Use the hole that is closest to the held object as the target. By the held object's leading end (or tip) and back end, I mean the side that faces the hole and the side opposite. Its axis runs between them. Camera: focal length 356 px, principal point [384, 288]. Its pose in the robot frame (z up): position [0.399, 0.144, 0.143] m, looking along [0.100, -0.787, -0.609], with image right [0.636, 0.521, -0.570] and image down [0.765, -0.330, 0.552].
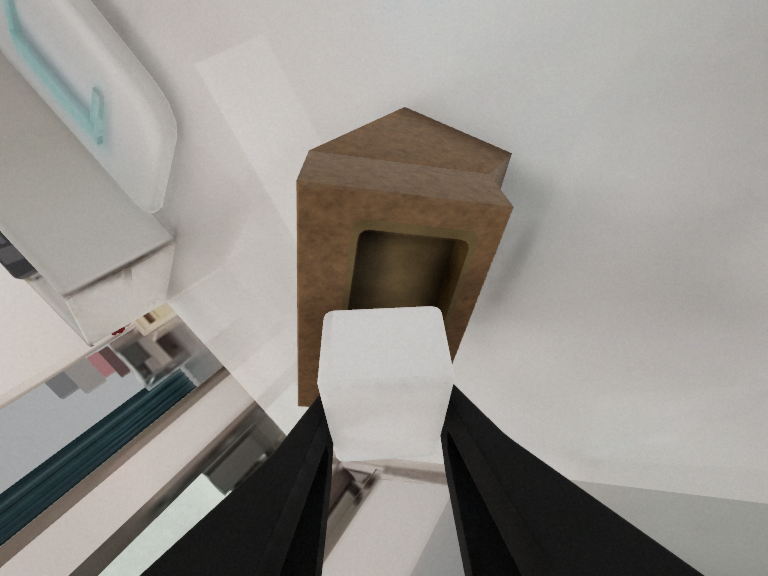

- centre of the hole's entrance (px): [398, 304]
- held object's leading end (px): [382, 359]
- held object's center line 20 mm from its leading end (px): [385, 418]
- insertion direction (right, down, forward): [-0.04, -0.61, 0.79]
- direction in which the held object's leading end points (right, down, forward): [-0.04, -0.72, 0.69]
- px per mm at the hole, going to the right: 2.8
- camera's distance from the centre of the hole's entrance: 12.6 cm
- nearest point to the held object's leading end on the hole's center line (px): [402, 340]
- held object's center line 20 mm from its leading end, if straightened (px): [384, 413]
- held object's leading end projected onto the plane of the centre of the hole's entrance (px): [380, 322]
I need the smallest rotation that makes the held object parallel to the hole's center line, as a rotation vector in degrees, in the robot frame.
[-5, -5, 5]
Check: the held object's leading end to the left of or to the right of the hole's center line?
left
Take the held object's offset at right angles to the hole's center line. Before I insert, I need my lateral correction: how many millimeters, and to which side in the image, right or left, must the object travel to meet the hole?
6.9 mm, right
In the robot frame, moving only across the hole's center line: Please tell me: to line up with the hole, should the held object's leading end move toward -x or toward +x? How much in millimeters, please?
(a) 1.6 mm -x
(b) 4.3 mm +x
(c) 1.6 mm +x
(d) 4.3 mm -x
a
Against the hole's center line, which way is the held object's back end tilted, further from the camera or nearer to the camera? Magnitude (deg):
further, 8°
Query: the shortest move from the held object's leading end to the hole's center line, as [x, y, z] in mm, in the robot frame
[-1.6, 9.4, -4.4]
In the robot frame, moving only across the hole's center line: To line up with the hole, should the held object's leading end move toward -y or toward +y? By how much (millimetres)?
+y, 9.4 mm
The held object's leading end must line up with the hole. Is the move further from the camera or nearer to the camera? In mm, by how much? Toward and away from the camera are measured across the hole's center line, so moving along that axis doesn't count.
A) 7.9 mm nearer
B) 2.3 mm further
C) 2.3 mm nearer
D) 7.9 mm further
A
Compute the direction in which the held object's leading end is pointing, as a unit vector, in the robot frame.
[-0.51, -0.33, -0.80]
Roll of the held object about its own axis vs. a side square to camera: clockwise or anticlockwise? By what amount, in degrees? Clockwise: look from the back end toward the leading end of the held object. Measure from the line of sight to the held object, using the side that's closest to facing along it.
0°
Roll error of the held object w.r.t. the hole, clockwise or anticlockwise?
anticlockwise
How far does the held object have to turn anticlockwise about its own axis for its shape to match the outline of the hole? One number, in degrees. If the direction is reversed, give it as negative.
-10
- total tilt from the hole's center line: 9°
